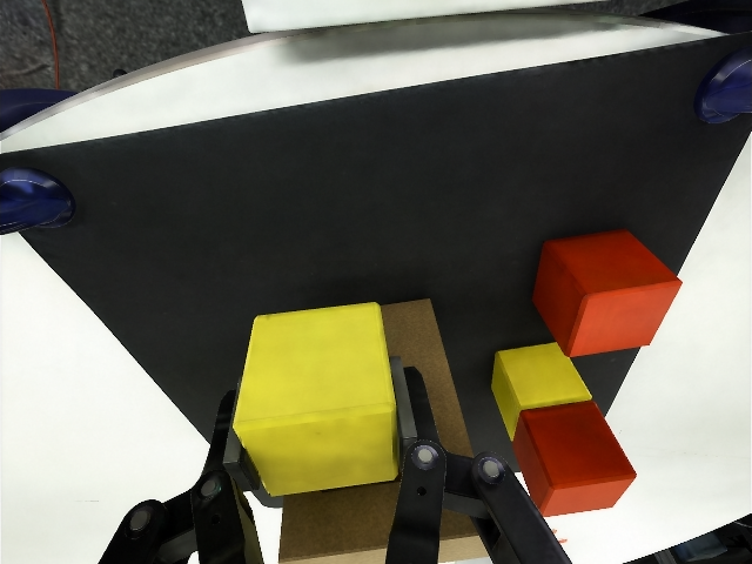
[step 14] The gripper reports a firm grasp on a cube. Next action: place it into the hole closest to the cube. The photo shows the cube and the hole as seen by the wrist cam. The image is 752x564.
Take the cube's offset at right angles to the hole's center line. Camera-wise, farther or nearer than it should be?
Nearer
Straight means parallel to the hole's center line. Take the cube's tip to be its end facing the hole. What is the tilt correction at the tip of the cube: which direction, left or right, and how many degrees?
Right, 4°
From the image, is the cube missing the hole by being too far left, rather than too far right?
Yes
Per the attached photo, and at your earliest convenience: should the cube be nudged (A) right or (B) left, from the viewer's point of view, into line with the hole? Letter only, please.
A
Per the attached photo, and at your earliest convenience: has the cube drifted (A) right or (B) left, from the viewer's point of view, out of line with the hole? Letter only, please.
B
